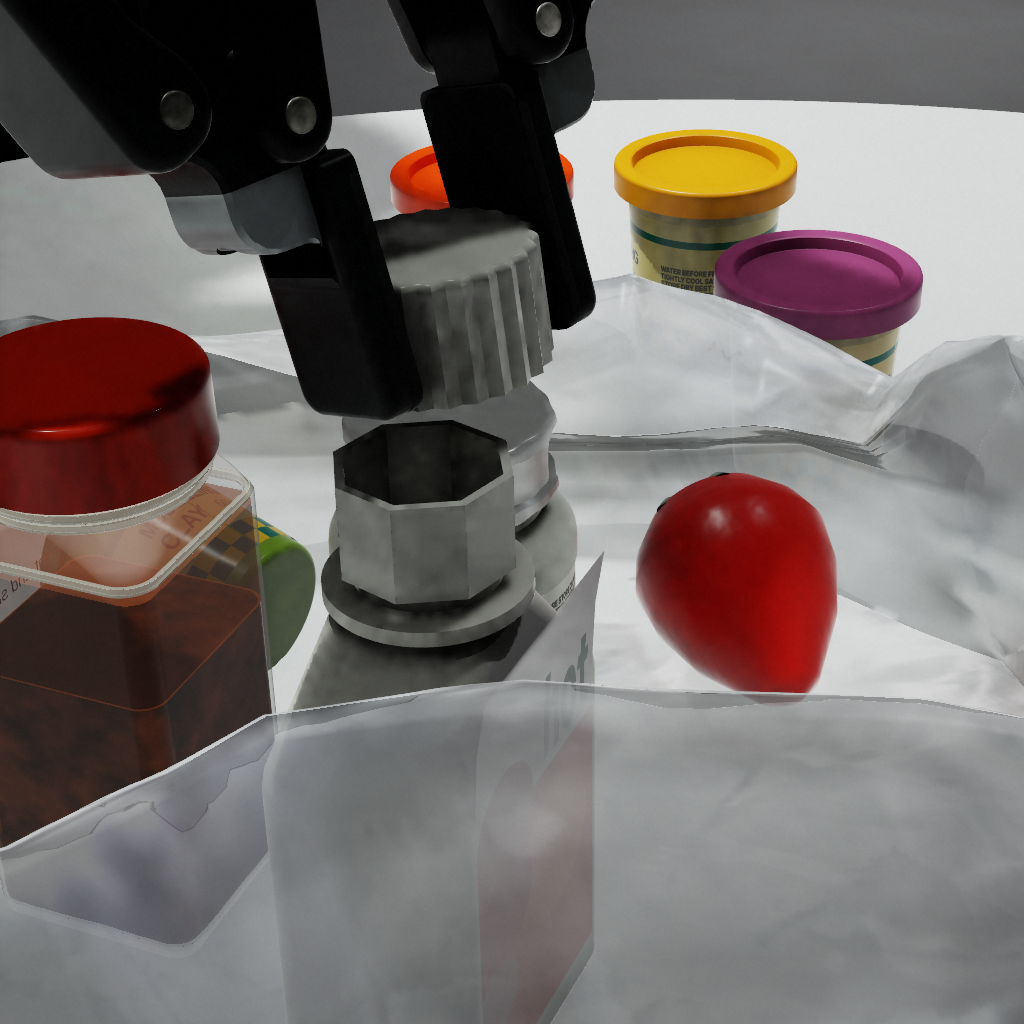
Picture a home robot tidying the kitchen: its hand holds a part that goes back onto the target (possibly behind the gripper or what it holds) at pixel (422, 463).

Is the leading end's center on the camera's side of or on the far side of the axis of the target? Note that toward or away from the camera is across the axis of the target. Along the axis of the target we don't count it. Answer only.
Far side

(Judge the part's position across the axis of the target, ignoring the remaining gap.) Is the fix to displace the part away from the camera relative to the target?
No

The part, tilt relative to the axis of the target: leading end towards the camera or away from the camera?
Towards

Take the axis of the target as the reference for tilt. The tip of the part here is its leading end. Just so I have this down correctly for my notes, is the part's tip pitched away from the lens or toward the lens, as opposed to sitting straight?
Toward

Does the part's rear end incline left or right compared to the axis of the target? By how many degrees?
5.6° left

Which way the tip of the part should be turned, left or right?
It should be turned to the left.
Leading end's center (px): (444, 363)
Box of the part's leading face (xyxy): [335, 318, 554, 412]
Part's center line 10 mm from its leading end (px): (435, 301)
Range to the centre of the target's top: 29.0 cm
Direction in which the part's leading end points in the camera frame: [0.12, 0.87, 0.47]
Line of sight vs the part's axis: 66.3°
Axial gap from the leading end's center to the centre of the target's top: 8.4 mm
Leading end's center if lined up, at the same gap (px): (420, 412)
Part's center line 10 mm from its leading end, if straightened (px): (442, 302)
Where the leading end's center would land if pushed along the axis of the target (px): (446, 412)
